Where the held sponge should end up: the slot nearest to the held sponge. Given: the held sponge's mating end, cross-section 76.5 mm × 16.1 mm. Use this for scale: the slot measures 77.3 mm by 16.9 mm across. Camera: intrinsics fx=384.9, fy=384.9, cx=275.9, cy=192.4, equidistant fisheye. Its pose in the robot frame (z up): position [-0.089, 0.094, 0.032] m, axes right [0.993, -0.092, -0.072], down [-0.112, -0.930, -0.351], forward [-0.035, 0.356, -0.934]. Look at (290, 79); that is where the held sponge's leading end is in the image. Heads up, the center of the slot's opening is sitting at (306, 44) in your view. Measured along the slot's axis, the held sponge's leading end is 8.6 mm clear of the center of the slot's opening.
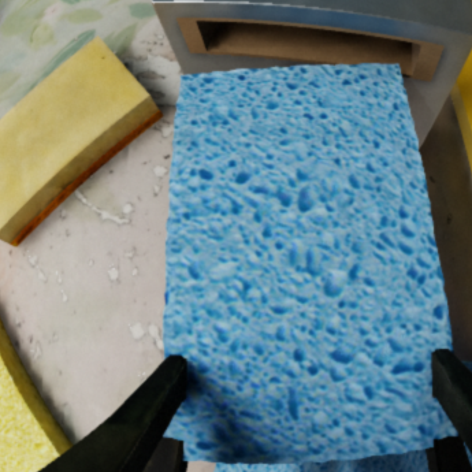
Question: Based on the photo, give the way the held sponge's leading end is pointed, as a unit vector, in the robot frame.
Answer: [0.05, 1.00, -0.04]
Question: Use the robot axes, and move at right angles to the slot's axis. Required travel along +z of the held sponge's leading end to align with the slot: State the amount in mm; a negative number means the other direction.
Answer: 10.0
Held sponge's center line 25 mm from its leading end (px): (294, 138)
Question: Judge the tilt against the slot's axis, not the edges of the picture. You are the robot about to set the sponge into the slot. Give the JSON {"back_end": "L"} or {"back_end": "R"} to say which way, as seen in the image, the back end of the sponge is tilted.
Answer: {"back_end": "R"}
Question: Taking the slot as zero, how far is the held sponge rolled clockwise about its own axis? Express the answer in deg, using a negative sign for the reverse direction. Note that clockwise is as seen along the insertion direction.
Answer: 0.3
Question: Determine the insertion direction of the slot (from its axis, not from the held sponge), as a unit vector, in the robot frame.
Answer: [0.28, 0.96, 0.00]
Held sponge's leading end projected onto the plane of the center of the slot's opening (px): (294, 61)
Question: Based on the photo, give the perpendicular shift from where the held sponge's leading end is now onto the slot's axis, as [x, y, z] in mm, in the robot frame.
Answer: [4.5, -1.3, 10.0]
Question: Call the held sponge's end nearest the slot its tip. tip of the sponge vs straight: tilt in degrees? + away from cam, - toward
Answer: +4.6°
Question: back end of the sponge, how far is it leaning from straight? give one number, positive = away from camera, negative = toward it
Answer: -4.6°
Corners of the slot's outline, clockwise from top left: (195, 20), (422, 44), (412, 75), (206, 51)
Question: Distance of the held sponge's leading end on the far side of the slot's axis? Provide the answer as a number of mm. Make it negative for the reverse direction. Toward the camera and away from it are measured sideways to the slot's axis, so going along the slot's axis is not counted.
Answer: 10.6
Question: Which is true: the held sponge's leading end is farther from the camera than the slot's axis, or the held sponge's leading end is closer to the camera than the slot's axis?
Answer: Farther
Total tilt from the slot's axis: 13.7°
